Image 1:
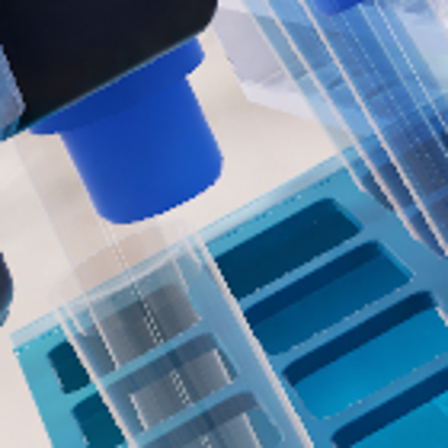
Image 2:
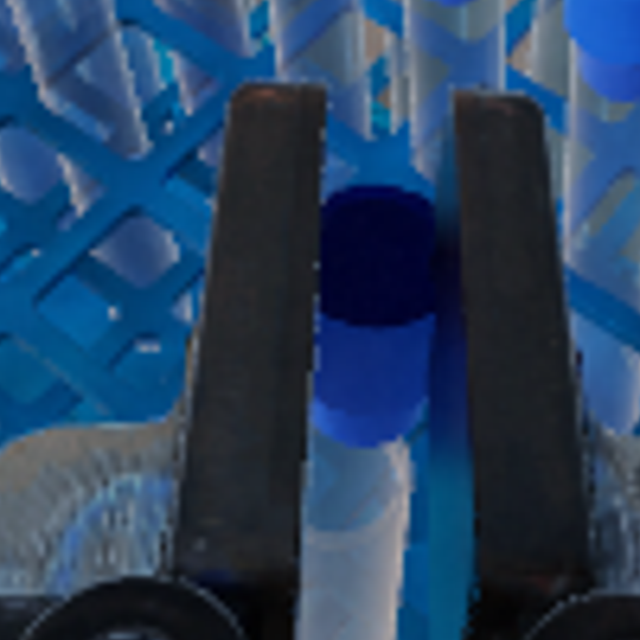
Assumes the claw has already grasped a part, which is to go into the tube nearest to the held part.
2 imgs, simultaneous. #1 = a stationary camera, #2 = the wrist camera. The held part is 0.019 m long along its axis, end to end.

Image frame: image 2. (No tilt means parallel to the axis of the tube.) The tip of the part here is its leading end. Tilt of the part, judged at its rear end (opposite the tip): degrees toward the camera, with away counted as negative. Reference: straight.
-4°
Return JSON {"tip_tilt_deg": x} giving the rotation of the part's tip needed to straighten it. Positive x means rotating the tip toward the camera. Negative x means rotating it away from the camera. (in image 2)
{"tip_tilt_deg": -4}
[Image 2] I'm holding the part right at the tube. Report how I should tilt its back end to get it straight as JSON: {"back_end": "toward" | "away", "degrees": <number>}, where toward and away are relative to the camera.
{"back_end": "toward", "degrees": 4}
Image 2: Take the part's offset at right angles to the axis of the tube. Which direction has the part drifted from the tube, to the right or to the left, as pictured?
It has drifted to the right.
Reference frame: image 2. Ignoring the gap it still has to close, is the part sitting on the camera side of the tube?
No
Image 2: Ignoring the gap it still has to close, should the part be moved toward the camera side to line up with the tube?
Yes
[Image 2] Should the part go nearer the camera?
Yes
